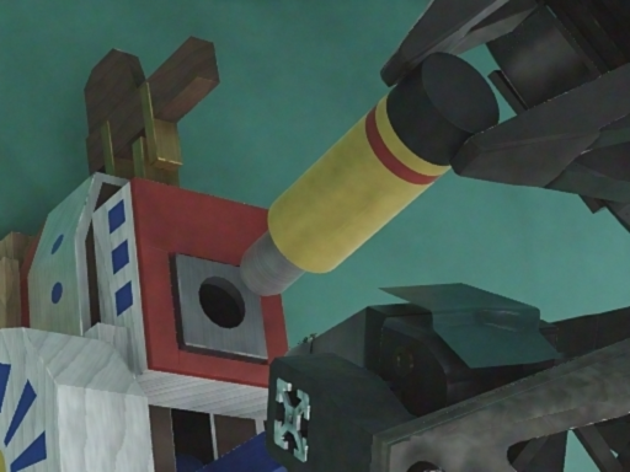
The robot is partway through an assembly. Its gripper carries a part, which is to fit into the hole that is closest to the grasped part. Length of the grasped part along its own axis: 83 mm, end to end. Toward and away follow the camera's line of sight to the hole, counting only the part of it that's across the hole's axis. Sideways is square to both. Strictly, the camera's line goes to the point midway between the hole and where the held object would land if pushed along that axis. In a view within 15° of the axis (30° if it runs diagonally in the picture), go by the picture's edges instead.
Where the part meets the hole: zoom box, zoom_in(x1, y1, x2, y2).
zoom_in(180, 160, 440, 420)
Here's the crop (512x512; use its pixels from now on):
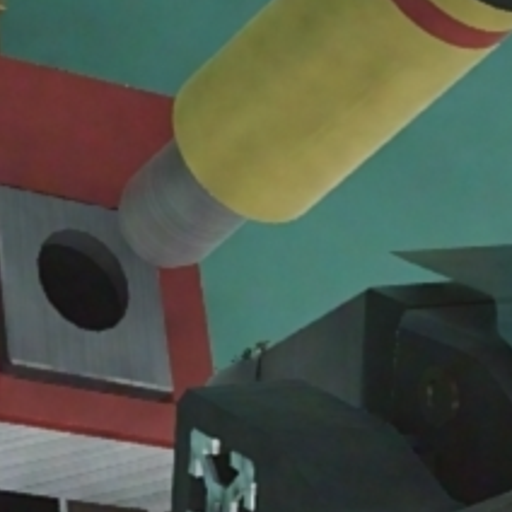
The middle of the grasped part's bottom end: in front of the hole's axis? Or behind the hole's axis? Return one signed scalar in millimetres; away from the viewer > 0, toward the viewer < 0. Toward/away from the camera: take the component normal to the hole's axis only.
+2.8
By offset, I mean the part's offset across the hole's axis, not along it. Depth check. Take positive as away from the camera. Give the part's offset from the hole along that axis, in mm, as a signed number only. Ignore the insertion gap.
+2.8
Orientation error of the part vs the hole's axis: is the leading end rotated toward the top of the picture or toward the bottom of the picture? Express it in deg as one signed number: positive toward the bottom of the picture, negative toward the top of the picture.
+5
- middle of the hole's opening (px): (83, 280)
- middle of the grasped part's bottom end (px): (155, 228)
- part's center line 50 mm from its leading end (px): (380, 23)
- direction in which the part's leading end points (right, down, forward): [-0.56, 0.50, 0.66]
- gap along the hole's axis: 13.6 mm
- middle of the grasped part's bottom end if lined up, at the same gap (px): (143, 237)
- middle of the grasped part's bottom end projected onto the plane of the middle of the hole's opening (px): (96, 271)
